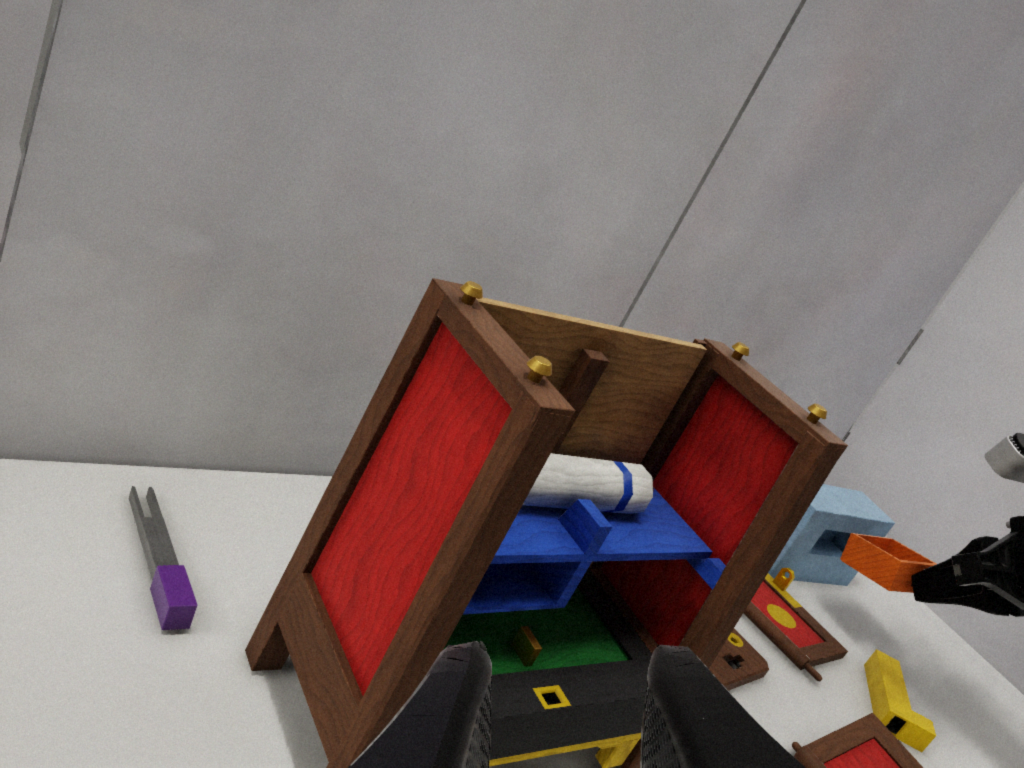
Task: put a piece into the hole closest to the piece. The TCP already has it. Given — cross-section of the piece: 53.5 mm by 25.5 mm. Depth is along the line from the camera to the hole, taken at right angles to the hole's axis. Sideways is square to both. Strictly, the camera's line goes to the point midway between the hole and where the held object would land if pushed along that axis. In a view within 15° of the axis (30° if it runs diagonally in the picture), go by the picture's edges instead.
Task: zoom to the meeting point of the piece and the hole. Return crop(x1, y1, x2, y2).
crop(820, 470, 990, 640)
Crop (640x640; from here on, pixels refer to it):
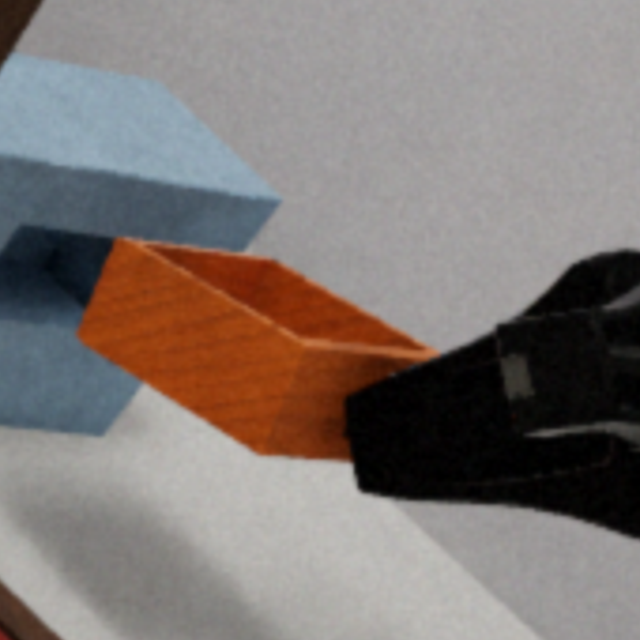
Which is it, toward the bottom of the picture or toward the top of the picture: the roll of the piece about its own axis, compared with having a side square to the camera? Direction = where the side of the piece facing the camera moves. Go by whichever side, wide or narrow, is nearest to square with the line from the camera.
Down
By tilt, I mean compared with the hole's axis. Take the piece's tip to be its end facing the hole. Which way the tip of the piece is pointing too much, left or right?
It points too much to the left.
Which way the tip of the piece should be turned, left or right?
It should be turned to the right.
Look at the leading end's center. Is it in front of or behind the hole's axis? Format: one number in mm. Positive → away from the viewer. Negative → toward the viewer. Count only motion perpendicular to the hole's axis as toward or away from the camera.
-9.5
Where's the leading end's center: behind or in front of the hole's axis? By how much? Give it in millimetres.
9.5 mm in front
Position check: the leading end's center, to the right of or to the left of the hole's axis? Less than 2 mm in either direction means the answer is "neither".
Right
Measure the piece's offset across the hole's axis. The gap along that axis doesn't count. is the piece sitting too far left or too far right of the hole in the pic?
too far right
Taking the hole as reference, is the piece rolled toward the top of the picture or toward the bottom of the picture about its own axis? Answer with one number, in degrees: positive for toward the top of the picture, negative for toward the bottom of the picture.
-1
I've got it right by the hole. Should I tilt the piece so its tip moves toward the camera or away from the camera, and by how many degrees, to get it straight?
Tip toward the camera, 6°
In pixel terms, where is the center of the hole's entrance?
(65, 280)
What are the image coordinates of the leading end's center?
(169, 294)
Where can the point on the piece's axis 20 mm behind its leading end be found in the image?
(241, 337)
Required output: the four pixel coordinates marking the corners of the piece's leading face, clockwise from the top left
(115, 235), (263, 254), (221, 351), (73, 335)
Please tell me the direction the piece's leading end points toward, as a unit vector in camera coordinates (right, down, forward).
[-0.45, -0.31, 0.84]
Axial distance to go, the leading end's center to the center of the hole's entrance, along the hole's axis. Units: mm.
24.6 mm
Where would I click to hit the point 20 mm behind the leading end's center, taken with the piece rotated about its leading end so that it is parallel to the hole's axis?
(230, 355)
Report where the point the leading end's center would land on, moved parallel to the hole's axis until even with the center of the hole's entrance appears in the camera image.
(98, 222)
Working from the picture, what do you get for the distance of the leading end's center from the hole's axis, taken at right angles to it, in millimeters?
17.5
